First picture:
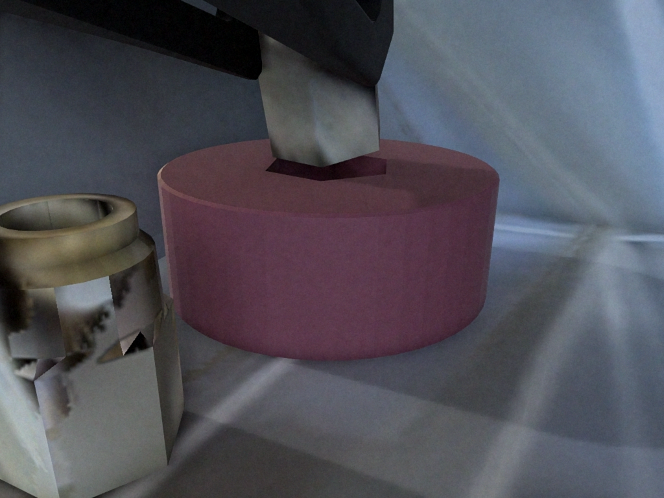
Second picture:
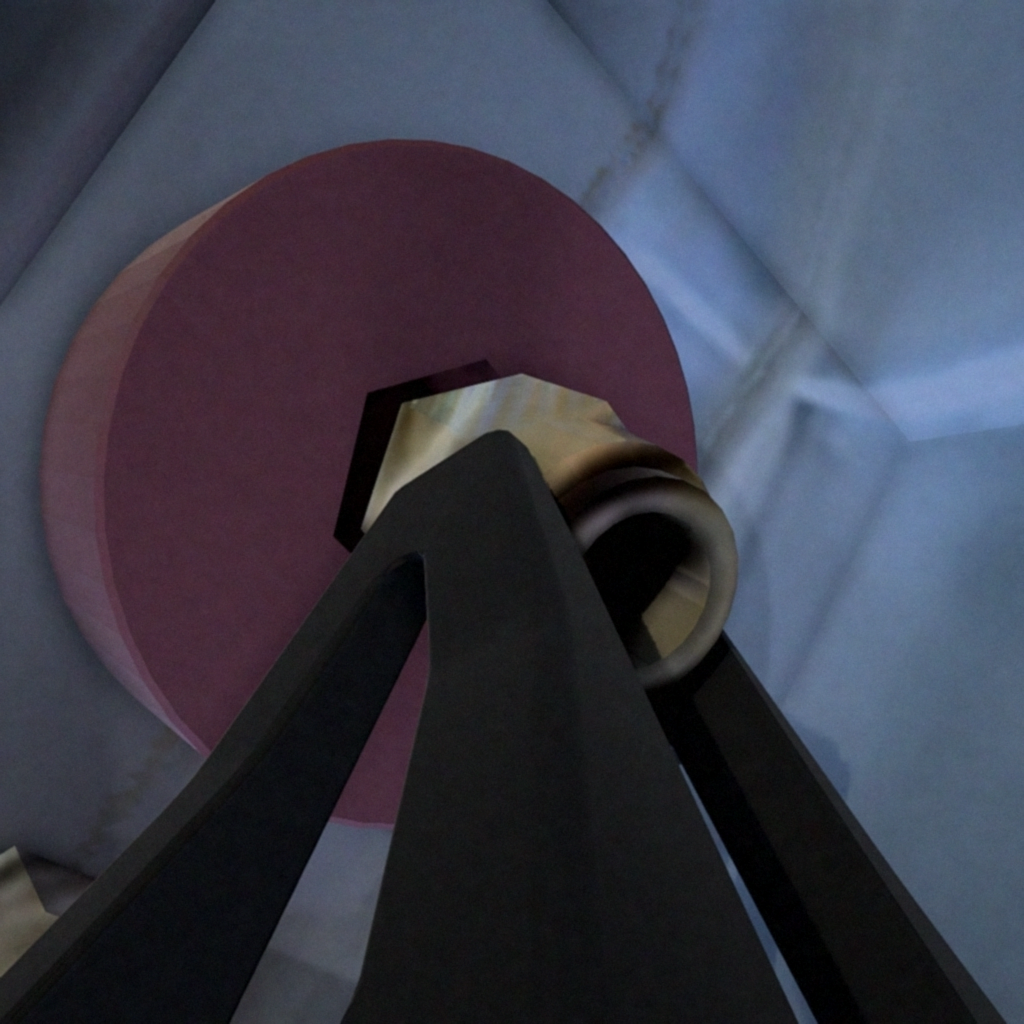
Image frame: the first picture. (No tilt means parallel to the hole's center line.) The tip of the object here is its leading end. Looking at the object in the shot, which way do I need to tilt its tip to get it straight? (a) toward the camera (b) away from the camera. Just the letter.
a
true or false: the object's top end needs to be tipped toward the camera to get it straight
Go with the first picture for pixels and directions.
false
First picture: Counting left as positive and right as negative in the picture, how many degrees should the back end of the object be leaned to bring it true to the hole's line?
-7°
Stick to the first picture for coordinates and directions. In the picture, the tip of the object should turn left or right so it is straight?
left
